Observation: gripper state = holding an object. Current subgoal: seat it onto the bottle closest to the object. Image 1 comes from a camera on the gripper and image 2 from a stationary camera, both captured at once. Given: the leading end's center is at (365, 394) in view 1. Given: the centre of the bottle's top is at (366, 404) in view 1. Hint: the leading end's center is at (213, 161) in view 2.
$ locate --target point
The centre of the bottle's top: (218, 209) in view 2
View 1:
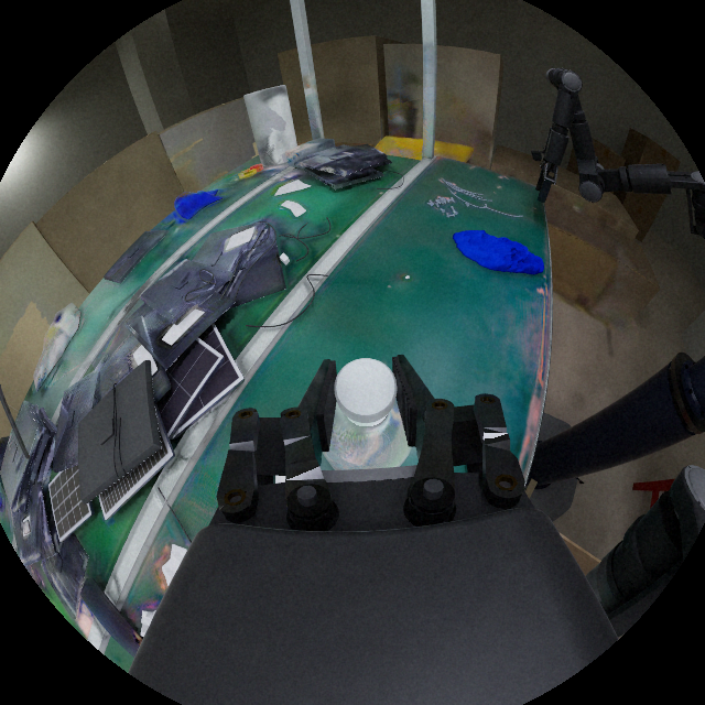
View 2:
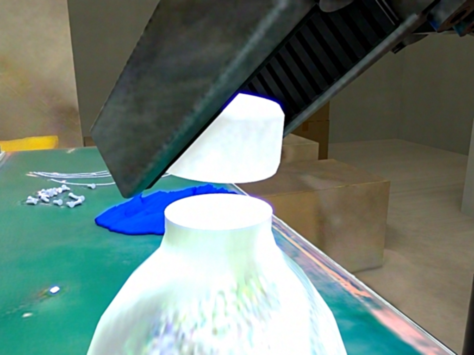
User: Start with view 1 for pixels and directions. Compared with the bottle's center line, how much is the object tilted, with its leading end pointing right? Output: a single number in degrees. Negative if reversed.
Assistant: -0.6
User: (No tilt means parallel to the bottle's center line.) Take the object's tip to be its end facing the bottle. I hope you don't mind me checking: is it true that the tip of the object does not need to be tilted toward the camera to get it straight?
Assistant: No
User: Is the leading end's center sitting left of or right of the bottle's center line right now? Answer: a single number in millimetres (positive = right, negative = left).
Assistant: 0.2
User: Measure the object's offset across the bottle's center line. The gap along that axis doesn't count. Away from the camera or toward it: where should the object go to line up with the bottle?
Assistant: Toward it
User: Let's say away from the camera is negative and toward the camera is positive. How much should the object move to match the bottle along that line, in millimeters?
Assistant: +1.7 mm
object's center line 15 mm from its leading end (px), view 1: (365, 387)
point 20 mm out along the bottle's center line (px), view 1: (365, 393)
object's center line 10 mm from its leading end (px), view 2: (217, 125)
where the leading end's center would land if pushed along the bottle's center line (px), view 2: (214, 208)
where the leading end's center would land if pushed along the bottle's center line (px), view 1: (366, 402)
